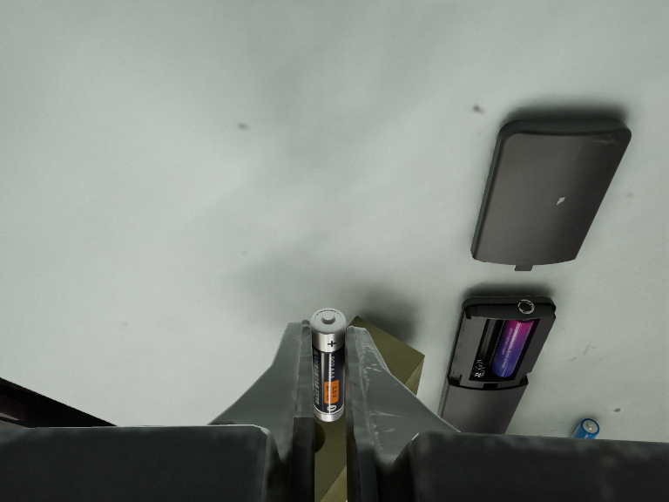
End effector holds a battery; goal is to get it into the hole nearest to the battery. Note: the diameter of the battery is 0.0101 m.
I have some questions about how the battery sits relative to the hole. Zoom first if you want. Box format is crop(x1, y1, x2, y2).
crop(230, 312, 420, 502)
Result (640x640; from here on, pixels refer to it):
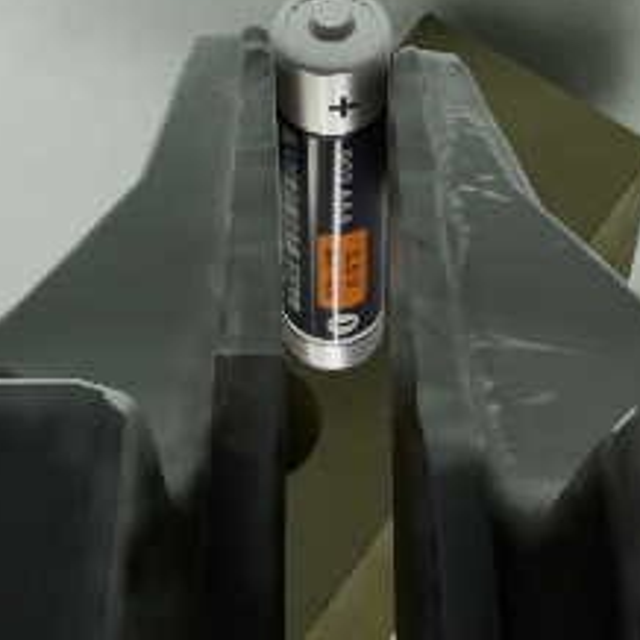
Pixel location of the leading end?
(333, 328)
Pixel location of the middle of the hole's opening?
(264, 422)
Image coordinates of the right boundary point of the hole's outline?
(322, 416)
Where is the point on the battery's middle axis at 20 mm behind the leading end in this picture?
(332, 198)
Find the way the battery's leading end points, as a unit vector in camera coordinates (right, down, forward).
[0.00, 0.79, 0.61]
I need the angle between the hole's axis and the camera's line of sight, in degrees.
24
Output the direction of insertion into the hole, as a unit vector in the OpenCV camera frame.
[0.01, 0.70, 0.71]
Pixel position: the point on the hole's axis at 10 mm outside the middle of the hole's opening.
(259, 380)
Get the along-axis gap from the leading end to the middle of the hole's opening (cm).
2.1
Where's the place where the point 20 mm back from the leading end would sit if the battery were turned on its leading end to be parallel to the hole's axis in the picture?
(328, 224)
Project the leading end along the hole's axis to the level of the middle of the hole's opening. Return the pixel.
(336, 419)
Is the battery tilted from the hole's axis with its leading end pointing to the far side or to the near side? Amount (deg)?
8° to the near side
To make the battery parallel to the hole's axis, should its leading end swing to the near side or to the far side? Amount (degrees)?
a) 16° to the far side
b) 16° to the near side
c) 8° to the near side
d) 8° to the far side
d
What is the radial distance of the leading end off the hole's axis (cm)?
0.8
